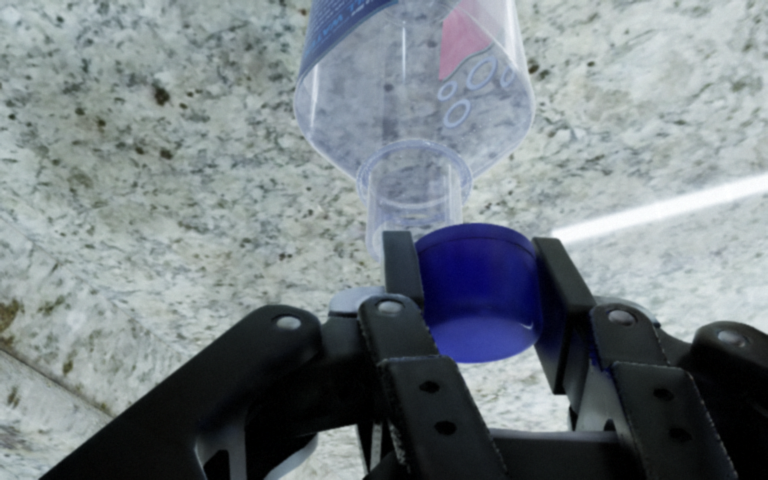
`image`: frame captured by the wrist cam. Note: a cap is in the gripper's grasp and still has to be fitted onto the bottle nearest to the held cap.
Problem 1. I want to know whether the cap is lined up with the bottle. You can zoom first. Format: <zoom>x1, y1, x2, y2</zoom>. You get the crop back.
<zoom>300, 80, 680, 460</zoom>
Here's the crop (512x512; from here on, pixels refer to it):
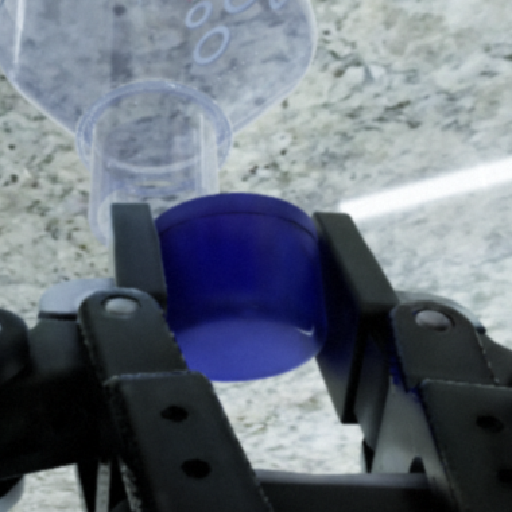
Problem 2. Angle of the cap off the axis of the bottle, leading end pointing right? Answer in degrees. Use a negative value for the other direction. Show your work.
Leading end at x=228, y=240
20 mm back along its center line: x=236, y=341
If it were straight, that would be at x=235, y=333
The difference has a component of 1.2 px right
At about 6.0 px/mm, that's 1.2 / 6.0 = 0.2 mm
Its tail end leans asin(0.2 / 20) = 1° that way, so its leading end points left
Final answer: -1
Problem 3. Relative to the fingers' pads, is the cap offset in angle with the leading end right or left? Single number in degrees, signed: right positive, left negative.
0
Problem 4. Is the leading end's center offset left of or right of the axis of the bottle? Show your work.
Leading end at x=228, y=240, bottle at x=154, y=219
Gap along the axis ≈ 7.7 mm
Pushed straight on, it lands at x=226, y=208
Its miss has a component of 72.2 px right
Scale that way ≈ 5.34 px/mm
Offset = 72.2 / 5.34 = 13.5 mm
Final answer: Right
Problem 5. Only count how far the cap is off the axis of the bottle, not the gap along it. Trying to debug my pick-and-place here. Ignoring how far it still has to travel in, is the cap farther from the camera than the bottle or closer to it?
Closer
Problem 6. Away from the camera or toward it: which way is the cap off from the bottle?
toward
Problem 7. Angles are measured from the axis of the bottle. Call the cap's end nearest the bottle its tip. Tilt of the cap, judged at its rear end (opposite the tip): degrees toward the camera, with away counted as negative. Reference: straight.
-8°
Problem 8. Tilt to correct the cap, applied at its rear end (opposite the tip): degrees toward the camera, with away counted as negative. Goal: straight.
8°
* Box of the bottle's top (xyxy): [88, 174, 221, 260]
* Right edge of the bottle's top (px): x=222, y=216
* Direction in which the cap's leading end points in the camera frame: [0.00, -0.84, 0.55]
